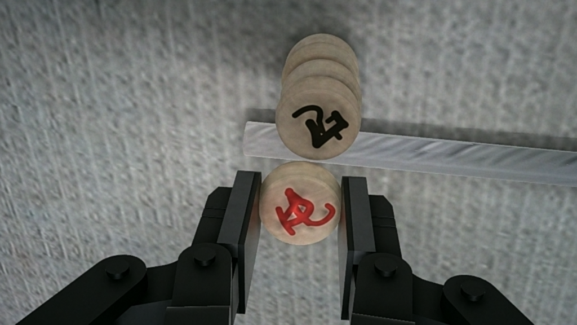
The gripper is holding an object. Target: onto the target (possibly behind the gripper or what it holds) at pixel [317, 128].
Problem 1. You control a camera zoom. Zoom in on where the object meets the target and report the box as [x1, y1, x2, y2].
[110, 10, 410, 310]
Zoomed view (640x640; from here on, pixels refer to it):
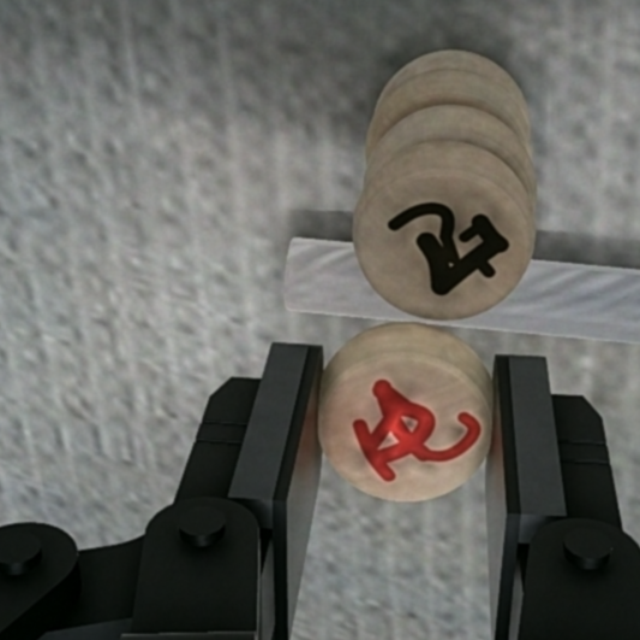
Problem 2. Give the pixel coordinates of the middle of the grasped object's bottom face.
[407, 391]
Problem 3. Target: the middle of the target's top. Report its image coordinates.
[442, 252]
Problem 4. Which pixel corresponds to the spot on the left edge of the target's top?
[355, 245]
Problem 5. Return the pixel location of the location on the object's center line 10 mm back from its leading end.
[404, 429]
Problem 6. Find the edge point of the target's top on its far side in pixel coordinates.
[436, 324]
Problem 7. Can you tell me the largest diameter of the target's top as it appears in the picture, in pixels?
173 px
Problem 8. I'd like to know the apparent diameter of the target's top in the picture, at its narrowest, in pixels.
149 px
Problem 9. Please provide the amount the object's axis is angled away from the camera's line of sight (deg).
31°
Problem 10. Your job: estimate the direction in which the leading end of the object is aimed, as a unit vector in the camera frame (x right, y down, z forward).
[0.06, -0.47, 0.88]
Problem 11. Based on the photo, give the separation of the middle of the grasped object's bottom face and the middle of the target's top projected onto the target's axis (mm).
4 mm
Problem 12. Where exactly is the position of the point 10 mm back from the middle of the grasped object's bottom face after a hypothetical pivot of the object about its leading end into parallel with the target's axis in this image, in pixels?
[403, 434]
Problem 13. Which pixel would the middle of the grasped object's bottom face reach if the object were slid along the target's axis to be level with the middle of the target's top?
[408, 375]
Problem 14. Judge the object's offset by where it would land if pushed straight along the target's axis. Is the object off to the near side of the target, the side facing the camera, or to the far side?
far
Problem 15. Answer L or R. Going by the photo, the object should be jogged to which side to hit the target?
R
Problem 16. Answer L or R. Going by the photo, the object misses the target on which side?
L
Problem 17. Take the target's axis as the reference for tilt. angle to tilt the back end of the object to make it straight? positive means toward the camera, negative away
-5°
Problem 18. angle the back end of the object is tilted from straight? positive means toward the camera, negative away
+5°
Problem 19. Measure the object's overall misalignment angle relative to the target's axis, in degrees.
5°
